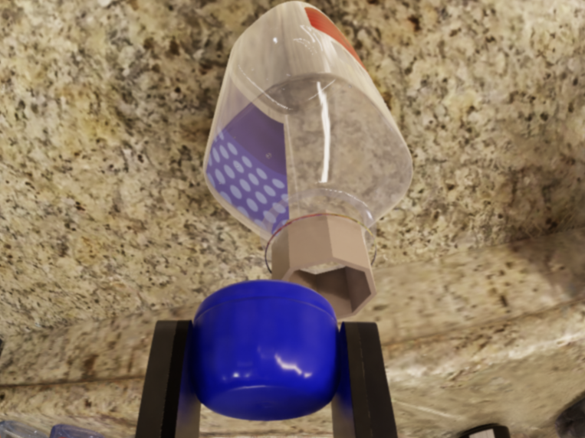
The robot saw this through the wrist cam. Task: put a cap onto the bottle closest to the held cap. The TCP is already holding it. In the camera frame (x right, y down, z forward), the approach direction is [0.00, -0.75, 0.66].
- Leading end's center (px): (265, 317)
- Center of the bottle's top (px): (325, 293)
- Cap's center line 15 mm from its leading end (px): (265, 380)
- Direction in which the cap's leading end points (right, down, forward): [-0.01, -0.80, 0.60]
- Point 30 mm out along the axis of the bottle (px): (336, 405)
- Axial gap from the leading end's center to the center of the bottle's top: 10 mm
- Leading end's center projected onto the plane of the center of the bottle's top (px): (265, 281)
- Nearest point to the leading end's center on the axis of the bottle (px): (329, 328)
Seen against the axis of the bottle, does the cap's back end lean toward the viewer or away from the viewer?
Away
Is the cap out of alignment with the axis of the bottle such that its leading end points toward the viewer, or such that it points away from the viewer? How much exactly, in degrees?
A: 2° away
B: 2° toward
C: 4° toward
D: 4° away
C
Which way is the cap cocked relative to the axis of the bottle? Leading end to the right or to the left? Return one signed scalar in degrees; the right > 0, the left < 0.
0
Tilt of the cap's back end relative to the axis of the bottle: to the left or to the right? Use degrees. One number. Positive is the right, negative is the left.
0
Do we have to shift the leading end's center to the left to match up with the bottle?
No
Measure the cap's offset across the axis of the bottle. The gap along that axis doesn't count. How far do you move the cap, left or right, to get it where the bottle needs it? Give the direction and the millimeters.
14 mm right
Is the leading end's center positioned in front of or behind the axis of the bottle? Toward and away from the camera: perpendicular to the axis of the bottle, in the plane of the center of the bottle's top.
In front
